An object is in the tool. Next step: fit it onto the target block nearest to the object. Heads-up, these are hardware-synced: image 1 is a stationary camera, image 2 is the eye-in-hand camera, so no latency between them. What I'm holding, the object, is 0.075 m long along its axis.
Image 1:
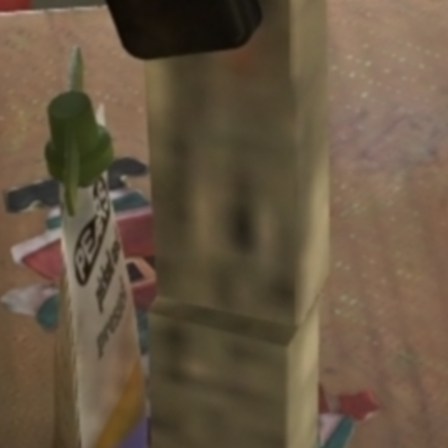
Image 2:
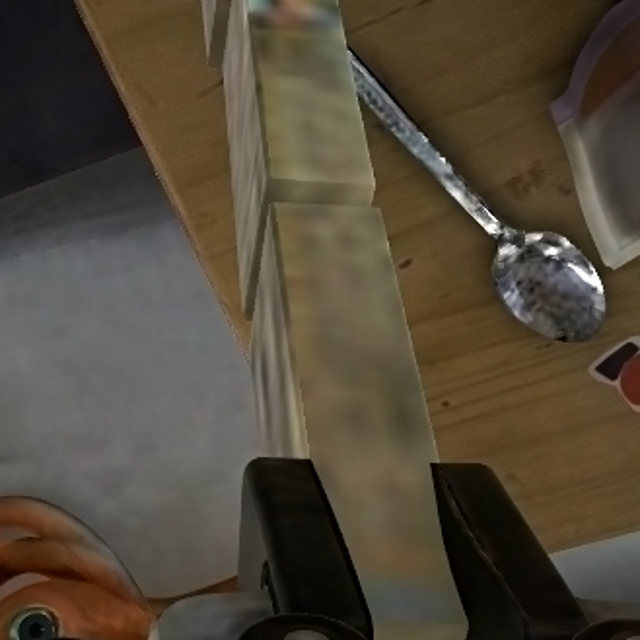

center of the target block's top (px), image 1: (233,300)
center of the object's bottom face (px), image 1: (243,285)
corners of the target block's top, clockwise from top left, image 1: (180,256), (321,290), (288,347), (144,311)
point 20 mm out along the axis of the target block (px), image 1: (231,204)
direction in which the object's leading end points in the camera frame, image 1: [0.02, 0.79, 0.61]
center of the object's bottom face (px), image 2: (311,279)
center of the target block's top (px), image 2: (307,256)
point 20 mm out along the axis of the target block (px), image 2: (320,345)
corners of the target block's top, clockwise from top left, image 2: (265,176), (378,183), (345,329), (241,323)
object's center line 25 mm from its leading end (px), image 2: (329,391)
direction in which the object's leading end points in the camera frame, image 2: [0.04, -0.64, 0.76]
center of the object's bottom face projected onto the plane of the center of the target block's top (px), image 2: (309,265)
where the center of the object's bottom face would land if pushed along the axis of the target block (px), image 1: (244,300)
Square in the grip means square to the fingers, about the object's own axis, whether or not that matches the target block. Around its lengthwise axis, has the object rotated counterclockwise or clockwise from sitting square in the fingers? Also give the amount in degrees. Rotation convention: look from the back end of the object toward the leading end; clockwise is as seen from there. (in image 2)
0°
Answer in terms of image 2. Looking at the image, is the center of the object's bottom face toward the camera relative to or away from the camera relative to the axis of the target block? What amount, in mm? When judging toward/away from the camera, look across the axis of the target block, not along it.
1.7 mm away
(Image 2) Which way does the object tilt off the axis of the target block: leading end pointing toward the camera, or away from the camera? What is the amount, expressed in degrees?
1° away
